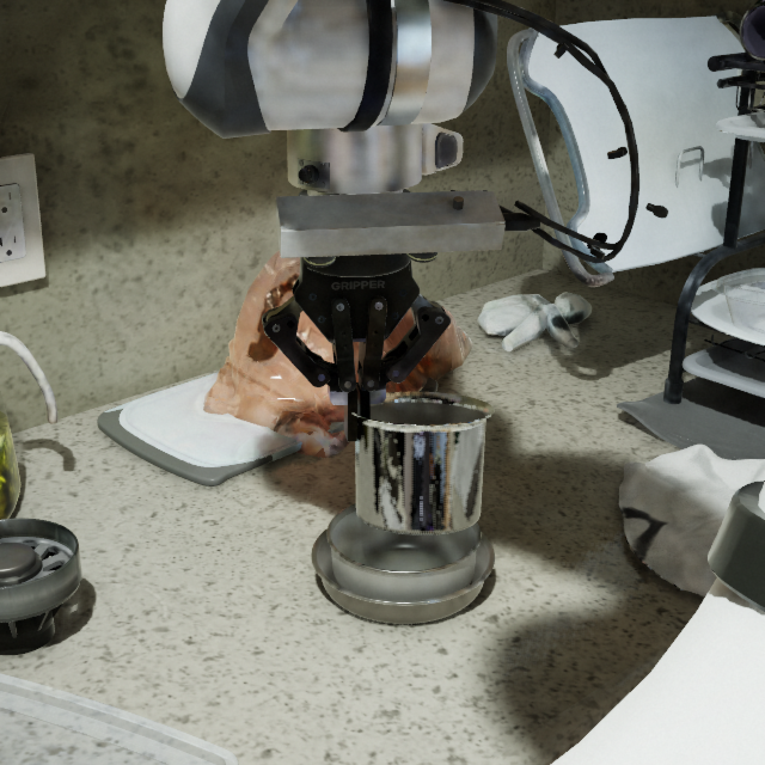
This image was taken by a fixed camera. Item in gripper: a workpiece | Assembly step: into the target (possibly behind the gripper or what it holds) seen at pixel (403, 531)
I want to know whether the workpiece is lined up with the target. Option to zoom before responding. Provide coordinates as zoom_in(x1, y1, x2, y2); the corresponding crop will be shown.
zoom_in(270, 400, 550, 680)
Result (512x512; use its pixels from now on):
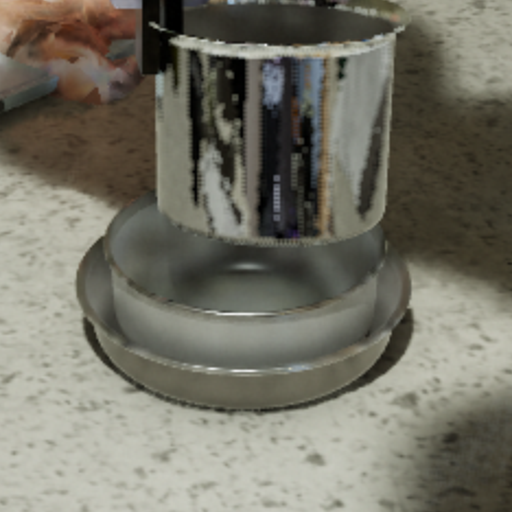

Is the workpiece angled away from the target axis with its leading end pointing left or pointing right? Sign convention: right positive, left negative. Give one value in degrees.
0

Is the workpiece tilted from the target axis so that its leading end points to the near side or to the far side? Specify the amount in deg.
near side, 11 degrees

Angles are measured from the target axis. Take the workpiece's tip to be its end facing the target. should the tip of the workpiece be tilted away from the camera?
yes

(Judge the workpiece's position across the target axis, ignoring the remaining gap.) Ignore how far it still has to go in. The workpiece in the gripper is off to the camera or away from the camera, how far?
Away from the camera, 4.9 mm.

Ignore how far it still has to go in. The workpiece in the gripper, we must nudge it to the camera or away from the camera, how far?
To the camera, 4.9 mm.

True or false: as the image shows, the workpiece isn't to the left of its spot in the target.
True

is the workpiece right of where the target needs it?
yes
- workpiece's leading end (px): (270, 211)
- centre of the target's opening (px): (244, 239)
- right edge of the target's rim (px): (380, 241)
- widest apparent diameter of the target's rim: 270 px
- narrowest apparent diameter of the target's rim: 134 px
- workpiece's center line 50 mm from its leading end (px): (273, 89)
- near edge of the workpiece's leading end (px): (271, 248)
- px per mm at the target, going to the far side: 1.3
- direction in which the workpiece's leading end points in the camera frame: [-0.02, 0.98, 0.21]
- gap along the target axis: 9.8 mm
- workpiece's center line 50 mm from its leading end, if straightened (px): (272, 97)
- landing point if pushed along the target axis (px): (270, 233)
